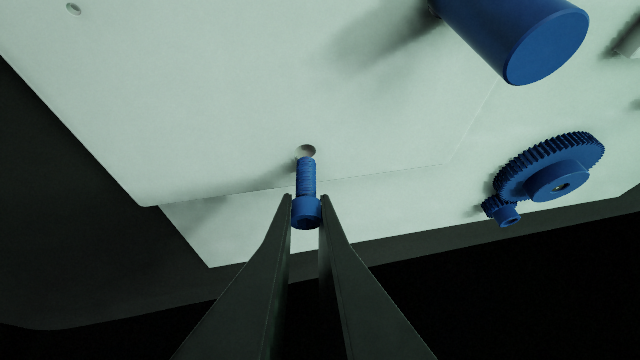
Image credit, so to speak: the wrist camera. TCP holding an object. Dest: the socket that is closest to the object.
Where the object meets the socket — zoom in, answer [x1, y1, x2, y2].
[240, 130, 360, 250]
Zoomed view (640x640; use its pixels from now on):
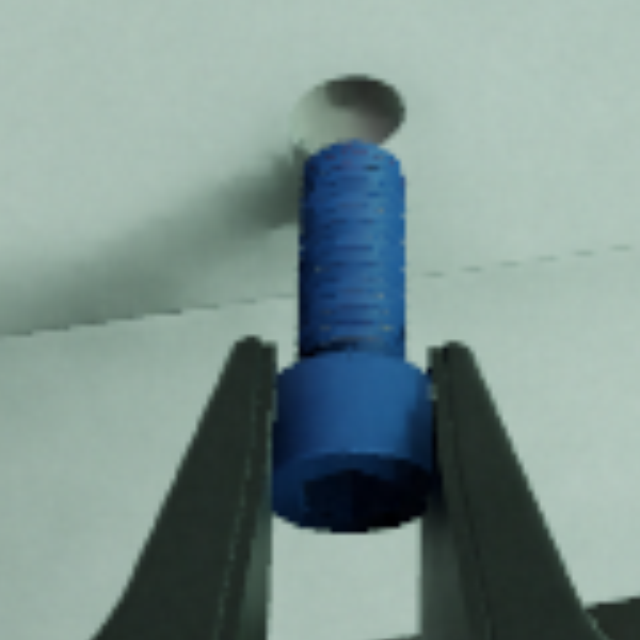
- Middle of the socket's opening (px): (347, 119)
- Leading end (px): (353, 173)
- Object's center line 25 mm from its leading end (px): (354, 454)
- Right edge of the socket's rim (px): (403, 107)
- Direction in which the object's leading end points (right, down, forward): [-0.03, -0.82, 0.57]
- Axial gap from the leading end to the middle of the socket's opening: 2.7 mm
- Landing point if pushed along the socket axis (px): (348, 148)
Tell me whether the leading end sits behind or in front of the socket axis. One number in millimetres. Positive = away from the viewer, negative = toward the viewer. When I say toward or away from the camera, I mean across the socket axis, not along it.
3.4
